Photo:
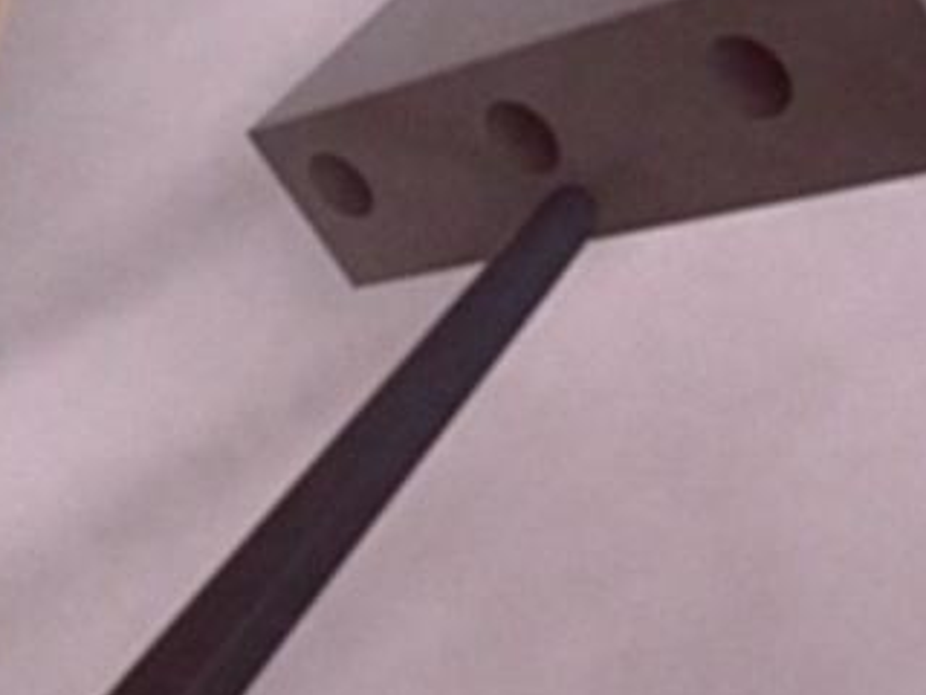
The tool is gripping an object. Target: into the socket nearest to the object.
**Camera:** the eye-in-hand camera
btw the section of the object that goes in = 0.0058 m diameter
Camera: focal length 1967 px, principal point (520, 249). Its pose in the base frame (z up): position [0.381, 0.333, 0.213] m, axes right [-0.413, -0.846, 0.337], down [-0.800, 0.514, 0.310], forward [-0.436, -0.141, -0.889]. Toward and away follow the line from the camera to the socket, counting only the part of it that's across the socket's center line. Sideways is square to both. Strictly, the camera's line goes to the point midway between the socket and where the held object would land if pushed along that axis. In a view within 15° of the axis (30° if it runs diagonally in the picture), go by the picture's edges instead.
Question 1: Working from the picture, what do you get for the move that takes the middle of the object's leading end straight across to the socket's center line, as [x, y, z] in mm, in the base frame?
[5.0, 2.0, -3.1]
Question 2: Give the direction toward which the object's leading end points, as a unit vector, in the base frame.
[0.06, -0.87, -0.50]
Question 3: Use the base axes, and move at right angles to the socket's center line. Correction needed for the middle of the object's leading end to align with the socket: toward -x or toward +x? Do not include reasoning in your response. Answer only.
+x
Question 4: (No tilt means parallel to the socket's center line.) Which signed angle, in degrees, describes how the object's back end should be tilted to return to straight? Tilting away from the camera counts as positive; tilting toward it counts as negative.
-5°
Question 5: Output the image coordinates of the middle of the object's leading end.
(584, 197)
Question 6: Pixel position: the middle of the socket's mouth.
(521, 137)
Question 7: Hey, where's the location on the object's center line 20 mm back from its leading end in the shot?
(426, 390)
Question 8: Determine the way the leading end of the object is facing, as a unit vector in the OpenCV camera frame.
[0.54, -0.65, 0.54]
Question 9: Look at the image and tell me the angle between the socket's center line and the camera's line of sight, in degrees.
51
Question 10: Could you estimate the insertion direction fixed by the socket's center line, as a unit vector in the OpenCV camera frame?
[0.53, -0.60, 0.60]
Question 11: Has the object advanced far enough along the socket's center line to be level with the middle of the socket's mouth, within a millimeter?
Yes
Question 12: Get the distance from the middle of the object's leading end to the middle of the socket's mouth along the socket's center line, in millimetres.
1
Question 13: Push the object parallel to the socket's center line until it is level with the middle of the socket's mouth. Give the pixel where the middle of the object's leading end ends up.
(588, 192)
